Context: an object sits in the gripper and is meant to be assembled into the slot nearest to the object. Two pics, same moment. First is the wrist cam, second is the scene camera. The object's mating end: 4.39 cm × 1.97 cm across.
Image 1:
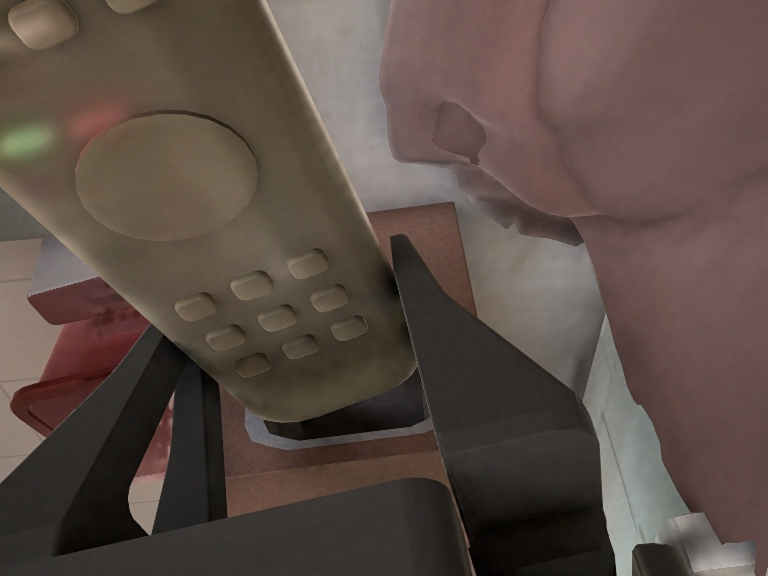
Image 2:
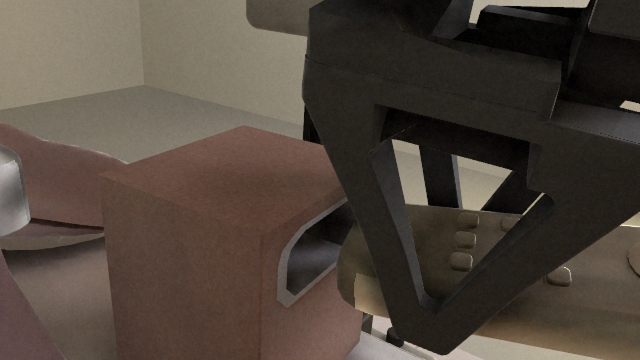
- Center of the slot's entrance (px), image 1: (352, 397)
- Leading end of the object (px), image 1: (346, 383)
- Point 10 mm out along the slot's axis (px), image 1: (347, 375)
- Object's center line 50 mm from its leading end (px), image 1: (266, 276)
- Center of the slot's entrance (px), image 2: (326, 242)
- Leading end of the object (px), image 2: (346, 248)
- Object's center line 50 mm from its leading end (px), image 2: (514, 272)
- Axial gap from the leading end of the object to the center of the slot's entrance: 6.7 mm
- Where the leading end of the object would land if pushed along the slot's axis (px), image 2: (327, 241)
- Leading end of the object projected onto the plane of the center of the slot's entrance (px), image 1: (350, 398)
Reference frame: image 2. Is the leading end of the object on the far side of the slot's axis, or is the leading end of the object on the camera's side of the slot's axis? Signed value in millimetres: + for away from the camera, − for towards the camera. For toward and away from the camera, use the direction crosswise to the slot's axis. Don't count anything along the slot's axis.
0.4
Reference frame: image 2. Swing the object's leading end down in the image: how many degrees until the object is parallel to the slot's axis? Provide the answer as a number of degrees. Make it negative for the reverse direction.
-11
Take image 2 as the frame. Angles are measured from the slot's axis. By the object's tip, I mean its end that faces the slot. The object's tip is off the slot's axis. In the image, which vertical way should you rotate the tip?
Up
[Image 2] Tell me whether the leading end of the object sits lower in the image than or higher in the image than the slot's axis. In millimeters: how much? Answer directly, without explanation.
Higher, 0.5 mm
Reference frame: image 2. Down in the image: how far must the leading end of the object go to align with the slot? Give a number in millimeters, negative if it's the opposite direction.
0.5
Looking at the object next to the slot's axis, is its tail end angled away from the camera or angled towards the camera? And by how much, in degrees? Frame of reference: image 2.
Away, 6°
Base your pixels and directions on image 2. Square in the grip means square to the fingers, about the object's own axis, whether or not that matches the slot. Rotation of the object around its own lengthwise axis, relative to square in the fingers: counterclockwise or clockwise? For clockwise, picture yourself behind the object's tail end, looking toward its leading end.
Counterclockwise
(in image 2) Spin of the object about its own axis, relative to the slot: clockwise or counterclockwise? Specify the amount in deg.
Counterclockwise, 8°
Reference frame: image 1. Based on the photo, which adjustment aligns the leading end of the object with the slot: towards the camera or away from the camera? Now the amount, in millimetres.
Away, 0.1 mm
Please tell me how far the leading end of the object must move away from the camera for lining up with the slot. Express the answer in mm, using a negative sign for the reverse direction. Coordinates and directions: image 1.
0.1
